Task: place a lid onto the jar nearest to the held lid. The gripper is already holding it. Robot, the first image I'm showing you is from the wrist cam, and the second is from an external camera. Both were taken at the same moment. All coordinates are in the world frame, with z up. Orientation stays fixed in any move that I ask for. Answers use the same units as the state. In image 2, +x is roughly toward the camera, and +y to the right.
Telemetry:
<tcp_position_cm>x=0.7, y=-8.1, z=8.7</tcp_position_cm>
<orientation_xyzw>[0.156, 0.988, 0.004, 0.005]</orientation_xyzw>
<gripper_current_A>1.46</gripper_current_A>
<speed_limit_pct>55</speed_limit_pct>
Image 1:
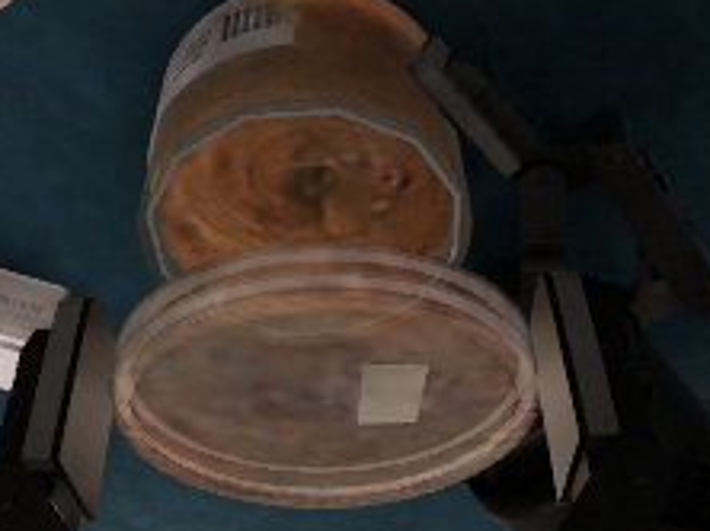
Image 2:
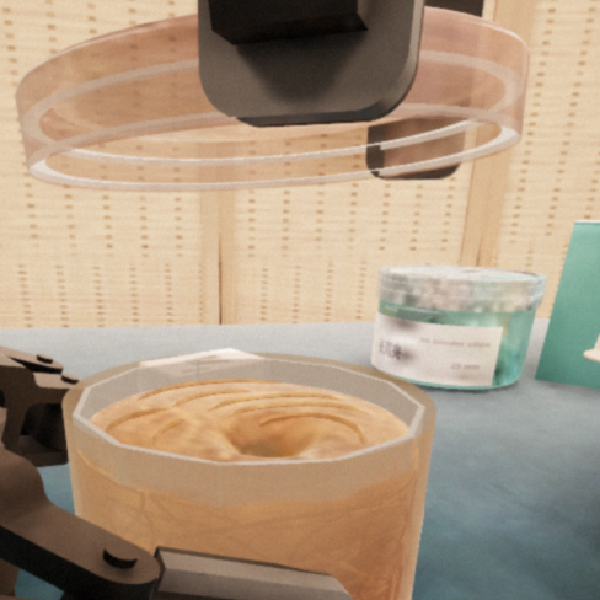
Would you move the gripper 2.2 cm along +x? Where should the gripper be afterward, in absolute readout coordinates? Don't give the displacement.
x=2.9, y=-8.1, z=8.7
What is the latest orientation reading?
[0.156, 0.988, 0.004, 0.005]
